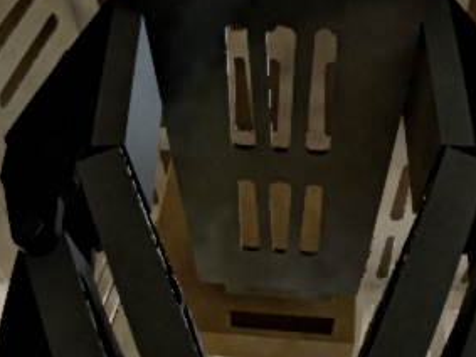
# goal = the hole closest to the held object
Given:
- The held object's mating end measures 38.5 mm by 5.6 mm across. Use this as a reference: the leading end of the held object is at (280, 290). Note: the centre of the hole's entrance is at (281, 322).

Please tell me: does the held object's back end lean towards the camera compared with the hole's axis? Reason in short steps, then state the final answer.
Leading end at (280, 290)
50 mm back along its center line: (281, 216)
If it were straight, that would be at (281, 205)
The difference has a component of 10.9 px towards the camera
At about 2.75 px/mm, that's 10.9 / 2.75 = 4.0 mm
Its back end leans asin(4.0 / 50) = 5° that way, so its leading end points away from the camera
=> yes

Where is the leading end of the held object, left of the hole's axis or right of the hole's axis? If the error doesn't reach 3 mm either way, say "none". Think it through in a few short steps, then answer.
Leading end at (280, 290), hole at (281, 322)
Gap along the axis ≈ 15.7 mm
Pushed straight in, it lands at (280, 310)
Its miss has a component of 1.1 px left
Scale that way ≈ 2.67 px/mm
Offset = 1.1 / 2.67 = 0.4 mm
=> none

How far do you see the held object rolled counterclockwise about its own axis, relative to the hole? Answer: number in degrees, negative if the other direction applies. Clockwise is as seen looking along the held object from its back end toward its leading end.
-1

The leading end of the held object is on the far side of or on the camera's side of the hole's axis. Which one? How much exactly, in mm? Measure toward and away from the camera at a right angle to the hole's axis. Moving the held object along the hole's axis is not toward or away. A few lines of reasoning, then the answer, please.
Leading end at (280, 290), hole at (281, 322)
Gap along the axis ≈ 15.7 mm
Pushed straight in, it lands at (280, 310)
Its miss has a component of 11.8 px away from the camera
Scale that way ≈ 2.36 px/mm
Offset = 11.8 / 2.36 = 5.0 mm
=> far side, 5.0 mm
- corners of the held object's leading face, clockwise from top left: (228, 278), (334, 287), (333, 301), (226, 292)
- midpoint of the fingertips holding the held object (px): (281, 19)
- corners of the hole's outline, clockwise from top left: (229, 310), (334, 318), (333, 334), (227, 326)
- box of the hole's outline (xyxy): [227, 310, 334, 334]
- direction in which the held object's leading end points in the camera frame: [0.05, 0.48, 0.88]
